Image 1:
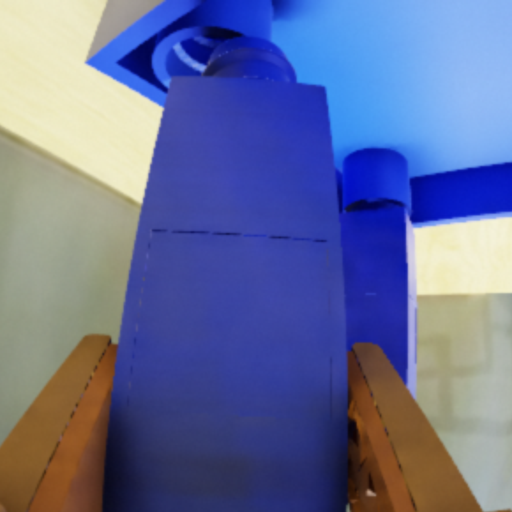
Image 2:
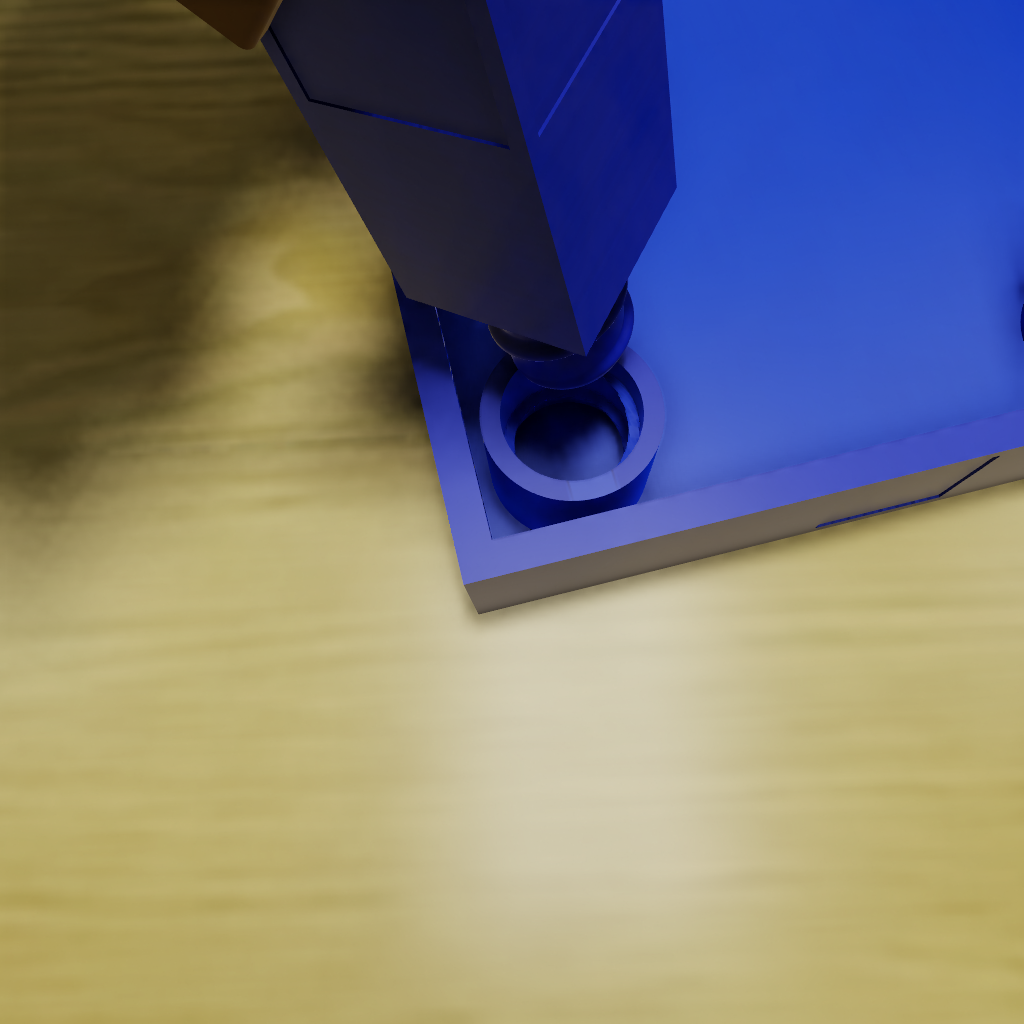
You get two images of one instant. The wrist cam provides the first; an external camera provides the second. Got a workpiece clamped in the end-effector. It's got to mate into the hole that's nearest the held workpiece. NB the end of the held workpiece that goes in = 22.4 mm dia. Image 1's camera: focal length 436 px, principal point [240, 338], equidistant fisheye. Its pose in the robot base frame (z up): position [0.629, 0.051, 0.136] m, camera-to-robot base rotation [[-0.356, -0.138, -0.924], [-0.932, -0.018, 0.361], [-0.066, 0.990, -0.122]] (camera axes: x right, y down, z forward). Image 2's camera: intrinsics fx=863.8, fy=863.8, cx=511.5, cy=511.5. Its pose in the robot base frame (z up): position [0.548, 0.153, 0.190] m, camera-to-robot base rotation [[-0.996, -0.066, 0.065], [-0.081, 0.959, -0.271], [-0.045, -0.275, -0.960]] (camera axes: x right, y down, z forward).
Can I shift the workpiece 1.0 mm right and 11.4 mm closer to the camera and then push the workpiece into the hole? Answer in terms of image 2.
No. Swing the workpiece's back end 10.9° right and 5.6° closer to the camera, pivoting on its leading end. Then make that move, and slide it straight in.
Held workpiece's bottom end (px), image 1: [248, 67]
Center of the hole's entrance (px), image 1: [210, 67]
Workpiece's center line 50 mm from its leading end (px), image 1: [238, 225]
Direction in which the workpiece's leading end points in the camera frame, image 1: [0.05, -0.94, 0.33]
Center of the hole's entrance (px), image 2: [571, 412]
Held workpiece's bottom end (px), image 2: [568, 340]
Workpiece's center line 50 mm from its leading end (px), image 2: [497, 106]
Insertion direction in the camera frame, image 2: [0.04, 0.28, 0.96]
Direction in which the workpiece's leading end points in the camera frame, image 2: [0.23, 0.37, 0.90]
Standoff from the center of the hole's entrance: 4.2 mm
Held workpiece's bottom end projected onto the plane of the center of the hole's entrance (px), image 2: [568, 351]
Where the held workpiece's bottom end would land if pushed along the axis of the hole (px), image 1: [249, 55]
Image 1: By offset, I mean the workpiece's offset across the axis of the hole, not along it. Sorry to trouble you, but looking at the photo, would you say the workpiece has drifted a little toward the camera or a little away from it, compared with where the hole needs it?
toward
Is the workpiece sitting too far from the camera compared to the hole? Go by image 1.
No
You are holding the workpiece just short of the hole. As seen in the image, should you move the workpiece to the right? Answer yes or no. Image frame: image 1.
No
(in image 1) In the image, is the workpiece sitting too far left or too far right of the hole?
Right
